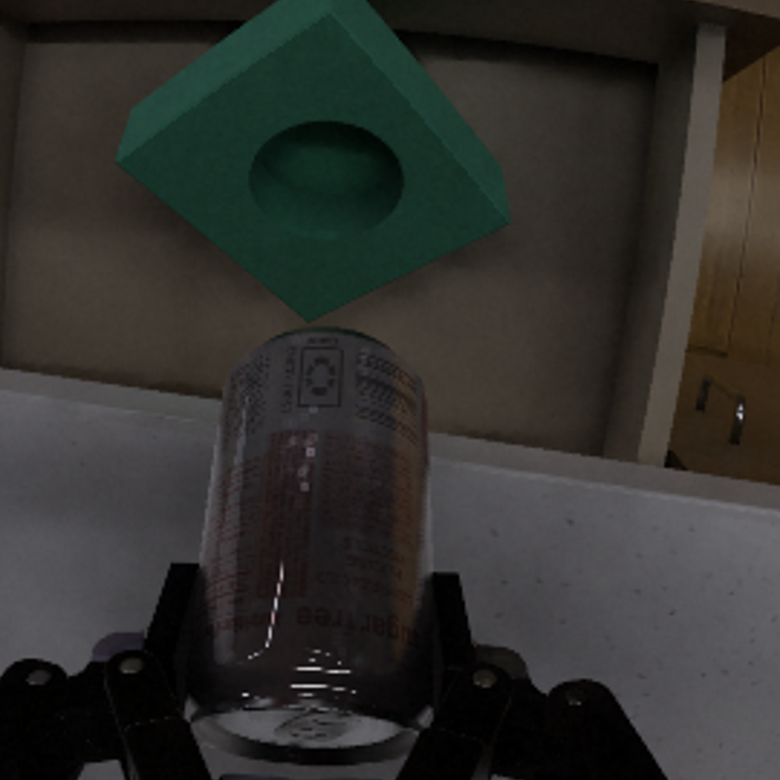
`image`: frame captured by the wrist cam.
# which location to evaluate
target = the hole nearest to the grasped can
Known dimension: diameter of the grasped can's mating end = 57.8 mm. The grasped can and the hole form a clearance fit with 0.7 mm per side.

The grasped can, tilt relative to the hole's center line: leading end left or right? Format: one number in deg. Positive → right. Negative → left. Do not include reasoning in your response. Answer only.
1

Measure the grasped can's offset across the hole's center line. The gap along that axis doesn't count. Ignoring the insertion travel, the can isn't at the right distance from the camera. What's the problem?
It's too close to the camera.

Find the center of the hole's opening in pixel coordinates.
(326, 183)

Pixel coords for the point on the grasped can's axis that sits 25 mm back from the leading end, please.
(322, 451)

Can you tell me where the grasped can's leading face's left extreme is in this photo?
(245, 374)

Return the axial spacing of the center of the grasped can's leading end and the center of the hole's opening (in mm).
106
